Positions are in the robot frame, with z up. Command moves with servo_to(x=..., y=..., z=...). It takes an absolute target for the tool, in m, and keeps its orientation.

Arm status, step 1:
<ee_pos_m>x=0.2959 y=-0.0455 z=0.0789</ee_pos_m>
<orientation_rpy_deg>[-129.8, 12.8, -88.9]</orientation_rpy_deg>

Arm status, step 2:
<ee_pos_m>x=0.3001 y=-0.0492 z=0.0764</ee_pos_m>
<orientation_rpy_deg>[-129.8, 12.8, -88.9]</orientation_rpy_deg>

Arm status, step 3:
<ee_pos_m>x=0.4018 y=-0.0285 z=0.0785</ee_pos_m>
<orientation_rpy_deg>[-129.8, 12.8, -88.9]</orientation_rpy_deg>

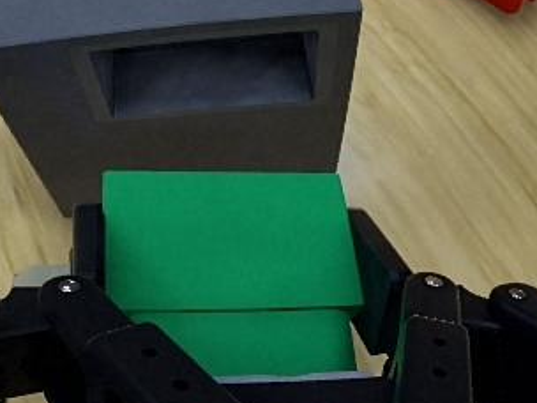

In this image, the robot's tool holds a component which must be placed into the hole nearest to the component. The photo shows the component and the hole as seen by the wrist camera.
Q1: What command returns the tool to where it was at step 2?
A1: servo_to(x=0.3001, y=-0.0492, z=0.0764)
